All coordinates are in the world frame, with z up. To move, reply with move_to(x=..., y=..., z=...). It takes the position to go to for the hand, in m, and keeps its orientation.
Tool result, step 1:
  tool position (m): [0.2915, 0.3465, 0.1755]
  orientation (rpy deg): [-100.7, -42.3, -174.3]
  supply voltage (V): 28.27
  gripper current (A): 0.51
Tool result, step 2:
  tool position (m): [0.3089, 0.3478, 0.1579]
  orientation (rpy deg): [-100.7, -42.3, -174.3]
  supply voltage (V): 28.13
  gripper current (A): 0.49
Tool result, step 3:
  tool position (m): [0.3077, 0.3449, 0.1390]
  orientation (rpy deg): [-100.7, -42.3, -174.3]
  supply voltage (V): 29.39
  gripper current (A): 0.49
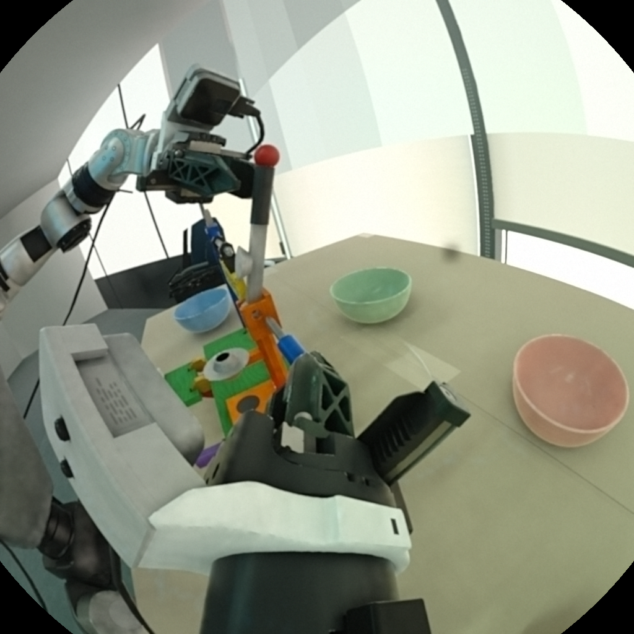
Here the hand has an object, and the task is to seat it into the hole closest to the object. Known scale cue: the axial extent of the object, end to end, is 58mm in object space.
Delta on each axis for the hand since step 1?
[0.0162, -0.0016, -0.0365]
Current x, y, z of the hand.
[0.3077, 0.3449, 0.1390]
